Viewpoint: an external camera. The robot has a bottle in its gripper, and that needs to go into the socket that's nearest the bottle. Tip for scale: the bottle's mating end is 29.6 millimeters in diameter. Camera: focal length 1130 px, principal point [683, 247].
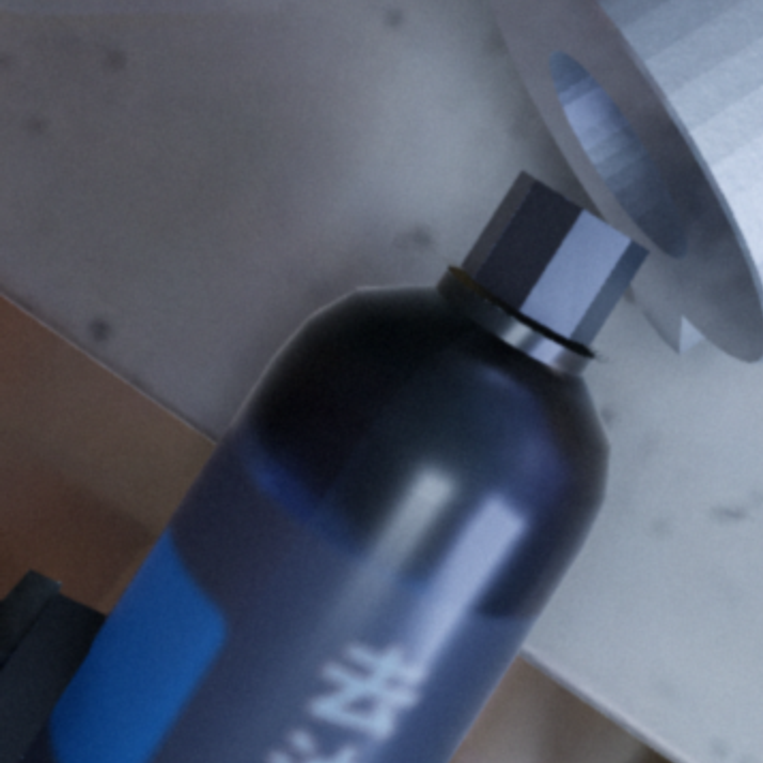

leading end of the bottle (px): [586, 210]
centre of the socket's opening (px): [616, 157]
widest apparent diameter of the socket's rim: 245 px
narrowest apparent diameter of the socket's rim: 53 px
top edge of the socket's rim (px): [550, 53]
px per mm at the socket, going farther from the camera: 1.6
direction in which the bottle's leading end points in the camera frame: [0.54, -0.84, 0.02]
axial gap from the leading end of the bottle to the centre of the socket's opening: 5.8 mm
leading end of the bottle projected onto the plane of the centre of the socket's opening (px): [620, 188]
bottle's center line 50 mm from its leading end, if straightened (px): [262, 417]
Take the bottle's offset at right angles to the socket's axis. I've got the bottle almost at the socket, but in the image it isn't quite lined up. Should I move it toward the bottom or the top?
top
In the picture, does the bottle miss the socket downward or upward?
It misses downward in the picture.
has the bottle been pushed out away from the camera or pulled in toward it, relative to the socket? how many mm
pushed out away from the camera, 8.5 mm
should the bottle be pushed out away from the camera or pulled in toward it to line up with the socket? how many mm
pulled in toward the camera, 8.5 mm
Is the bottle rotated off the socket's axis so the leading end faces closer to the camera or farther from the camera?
closer
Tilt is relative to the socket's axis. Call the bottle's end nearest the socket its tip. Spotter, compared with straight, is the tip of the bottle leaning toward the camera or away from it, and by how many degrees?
Toward the camera, 10°
